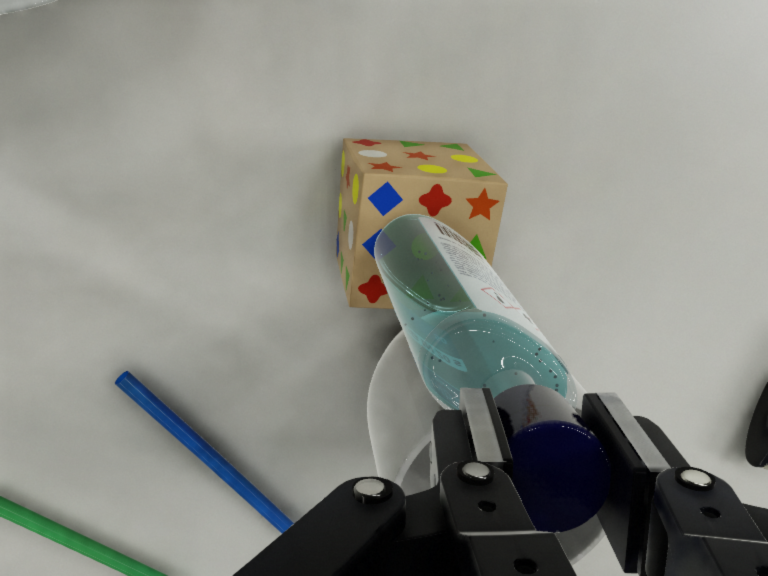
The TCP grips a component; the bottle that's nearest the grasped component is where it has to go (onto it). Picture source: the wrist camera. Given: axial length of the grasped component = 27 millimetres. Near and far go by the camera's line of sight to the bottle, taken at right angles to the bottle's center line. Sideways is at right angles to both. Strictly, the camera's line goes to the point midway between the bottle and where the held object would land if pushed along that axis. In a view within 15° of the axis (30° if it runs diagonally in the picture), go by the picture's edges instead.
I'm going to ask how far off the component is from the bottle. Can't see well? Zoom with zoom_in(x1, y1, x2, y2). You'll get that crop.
zoom_in(440, 300, 660, 520)
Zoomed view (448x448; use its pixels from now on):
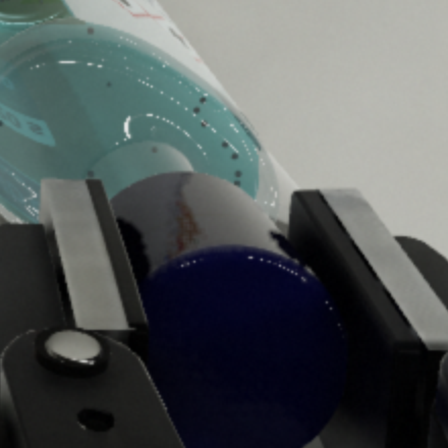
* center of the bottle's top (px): (138, 193)
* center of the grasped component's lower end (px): (179, 267)
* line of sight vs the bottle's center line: 39 deg
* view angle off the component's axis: 24 deg
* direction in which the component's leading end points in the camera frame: [0.01, -0.17, 0.99]
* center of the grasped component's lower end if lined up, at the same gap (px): (182, 268)
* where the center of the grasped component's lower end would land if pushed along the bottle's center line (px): (135, 192)
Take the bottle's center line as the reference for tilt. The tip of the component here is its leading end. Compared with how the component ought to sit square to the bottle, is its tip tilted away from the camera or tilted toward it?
Away from the camera
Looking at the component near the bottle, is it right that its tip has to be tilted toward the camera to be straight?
Yes
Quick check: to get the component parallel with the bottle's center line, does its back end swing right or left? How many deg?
1 deg right
